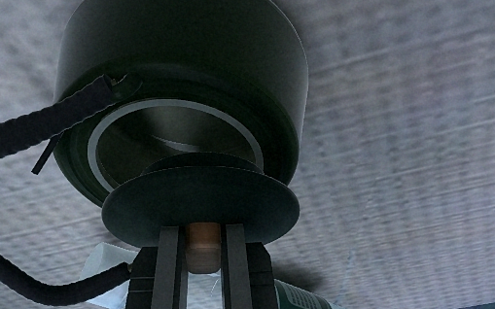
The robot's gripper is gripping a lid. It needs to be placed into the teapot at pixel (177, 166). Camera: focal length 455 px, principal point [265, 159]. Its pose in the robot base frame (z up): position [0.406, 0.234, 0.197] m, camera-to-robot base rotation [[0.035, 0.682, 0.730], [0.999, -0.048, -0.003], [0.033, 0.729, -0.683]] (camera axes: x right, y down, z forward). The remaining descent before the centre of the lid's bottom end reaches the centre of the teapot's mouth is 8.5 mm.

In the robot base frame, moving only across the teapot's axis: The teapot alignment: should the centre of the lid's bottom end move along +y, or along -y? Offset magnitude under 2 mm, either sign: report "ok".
-y
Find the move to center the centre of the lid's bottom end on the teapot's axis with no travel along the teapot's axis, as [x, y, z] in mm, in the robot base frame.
[-0.6, -9.3, 0.0]
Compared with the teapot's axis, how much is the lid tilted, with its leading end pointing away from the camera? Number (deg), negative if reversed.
-11
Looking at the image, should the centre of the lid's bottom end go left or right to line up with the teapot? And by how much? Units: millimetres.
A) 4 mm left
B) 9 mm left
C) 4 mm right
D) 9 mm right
B
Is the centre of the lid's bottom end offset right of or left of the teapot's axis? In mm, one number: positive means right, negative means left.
9
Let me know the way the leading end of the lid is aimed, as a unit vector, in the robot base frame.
[-0.20, -0.03, -0.98]
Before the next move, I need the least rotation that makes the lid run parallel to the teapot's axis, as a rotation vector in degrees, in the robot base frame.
[2, -12, 0]
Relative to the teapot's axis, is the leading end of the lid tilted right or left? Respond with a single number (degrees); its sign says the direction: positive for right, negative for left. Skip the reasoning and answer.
-5
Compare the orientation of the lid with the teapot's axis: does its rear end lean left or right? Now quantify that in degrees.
Right, 5°
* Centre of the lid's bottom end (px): [203, 185]
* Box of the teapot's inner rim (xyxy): [95, 106, 256, 213]
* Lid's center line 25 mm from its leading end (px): [203, 258]
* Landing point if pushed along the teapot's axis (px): [204, 166]
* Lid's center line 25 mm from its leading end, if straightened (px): [198, 250]
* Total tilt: 12°
